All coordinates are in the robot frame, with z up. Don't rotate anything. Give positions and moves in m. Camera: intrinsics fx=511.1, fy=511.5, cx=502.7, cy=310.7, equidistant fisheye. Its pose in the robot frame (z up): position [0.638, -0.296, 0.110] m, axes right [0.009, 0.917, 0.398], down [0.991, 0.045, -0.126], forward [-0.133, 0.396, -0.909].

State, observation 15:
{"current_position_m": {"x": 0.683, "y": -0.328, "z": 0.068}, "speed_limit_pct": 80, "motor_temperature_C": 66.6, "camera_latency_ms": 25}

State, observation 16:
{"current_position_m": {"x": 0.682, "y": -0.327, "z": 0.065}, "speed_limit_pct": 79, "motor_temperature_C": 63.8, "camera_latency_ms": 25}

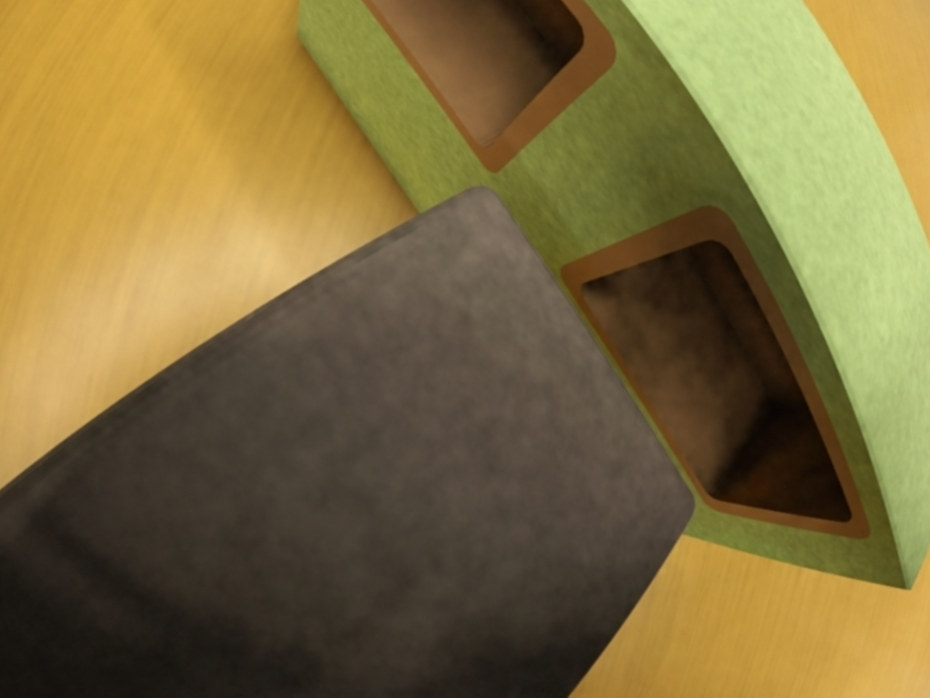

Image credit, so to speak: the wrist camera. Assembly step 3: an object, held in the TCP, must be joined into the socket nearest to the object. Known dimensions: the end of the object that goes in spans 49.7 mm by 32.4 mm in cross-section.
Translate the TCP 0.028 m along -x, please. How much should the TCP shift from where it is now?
{"x": -0.028, "y": 0.000, "z": 0.000}
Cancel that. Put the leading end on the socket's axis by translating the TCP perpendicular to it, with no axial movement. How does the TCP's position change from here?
{"x": 0.016, "y": 0.012, "z": 0.009}
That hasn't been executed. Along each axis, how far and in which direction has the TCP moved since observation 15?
{"x": -0.001, "y": 0.001, "z": -0.003}
